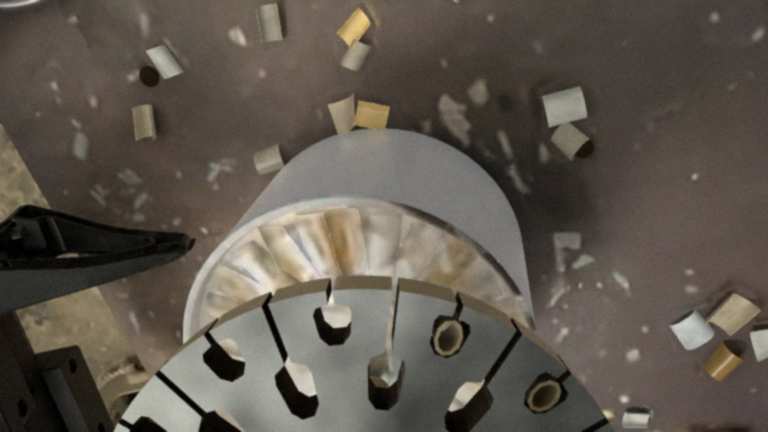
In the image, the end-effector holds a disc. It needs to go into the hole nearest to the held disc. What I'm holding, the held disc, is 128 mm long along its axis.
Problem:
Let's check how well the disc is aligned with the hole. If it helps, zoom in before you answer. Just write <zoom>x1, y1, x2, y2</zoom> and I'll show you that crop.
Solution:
<zoom>290, 262, 460, 432</zoom>
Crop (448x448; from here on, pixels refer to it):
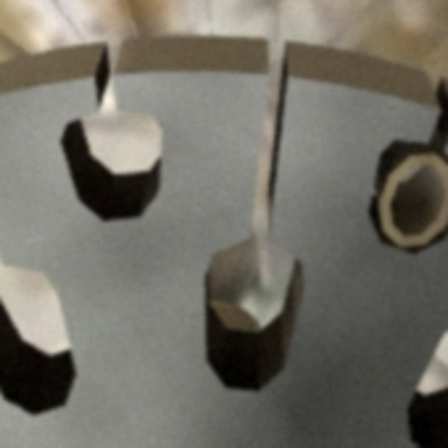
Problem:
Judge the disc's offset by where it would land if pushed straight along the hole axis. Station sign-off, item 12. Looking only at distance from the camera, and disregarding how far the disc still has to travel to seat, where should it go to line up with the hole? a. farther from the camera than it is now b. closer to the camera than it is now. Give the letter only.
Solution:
b
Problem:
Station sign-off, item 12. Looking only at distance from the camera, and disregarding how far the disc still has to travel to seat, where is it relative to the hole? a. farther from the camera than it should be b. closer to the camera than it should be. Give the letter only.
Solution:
a
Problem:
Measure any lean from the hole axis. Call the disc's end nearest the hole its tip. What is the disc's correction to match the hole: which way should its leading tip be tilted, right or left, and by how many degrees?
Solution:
Right, 4 degrees
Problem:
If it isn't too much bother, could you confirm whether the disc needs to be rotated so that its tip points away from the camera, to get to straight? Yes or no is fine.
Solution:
No
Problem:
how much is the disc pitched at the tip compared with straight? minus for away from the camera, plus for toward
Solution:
-16°
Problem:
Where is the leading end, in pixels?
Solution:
(217, 346)
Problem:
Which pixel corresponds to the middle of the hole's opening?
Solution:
(176, 263)
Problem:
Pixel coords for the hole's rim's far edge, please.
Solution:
(160, 334)
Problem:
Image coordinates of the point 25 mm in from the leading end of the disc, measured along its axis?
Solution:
(213, 431)
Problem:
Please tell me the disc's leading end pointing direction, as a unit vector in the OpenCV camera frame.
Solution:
[0.00, -0.15, 0.99]
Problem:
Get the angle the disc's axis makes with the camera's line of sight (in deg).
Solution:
24 deg
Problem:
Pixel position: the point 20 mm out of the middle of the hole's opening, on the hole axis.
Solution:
(152, 354)
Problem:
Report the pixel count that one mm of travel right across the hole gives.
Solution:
7.1
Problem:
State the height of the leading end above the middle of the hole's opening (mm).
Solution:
10.2 mm
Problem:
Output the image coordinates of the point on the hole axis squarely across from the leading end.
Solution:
(164, 308)
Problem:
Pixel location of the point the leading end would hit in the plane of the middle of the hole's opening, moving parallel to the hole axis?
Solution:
(227, 300)
